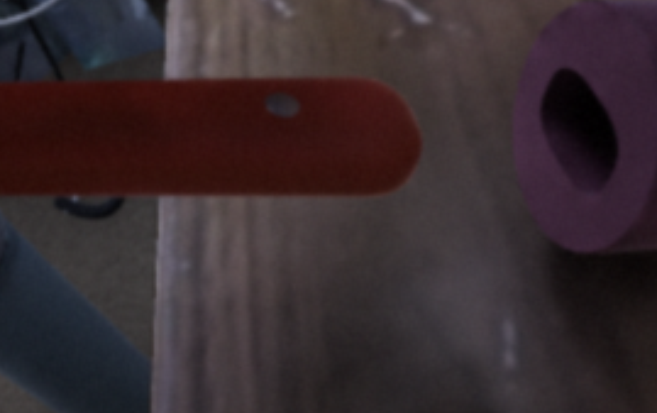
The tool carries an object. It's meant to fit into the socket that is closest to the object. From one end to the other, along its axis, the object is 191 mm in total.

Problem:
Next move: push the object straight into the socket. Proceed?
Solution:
Not yet. Swing the object's tail end 2.4° down in the image, pivoting on its leading end. Shift the object 1.6 mm towards the camera. Then guide it straight in.
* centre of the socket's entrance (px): (576, 130)
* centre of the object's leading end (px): (413, 135)
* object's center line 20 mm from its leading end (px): (264, 135)
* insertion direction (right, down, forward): [0.97, -0.07, 0.23]
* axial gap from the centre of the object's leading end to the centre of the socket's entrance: 23.0 mm
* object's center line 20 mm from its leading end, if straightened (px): (263, 142)
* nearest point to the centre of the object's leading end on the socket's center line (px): (418, 137)
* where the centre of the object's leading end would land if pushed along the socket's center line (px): (569, 128)
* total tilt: 3.0°
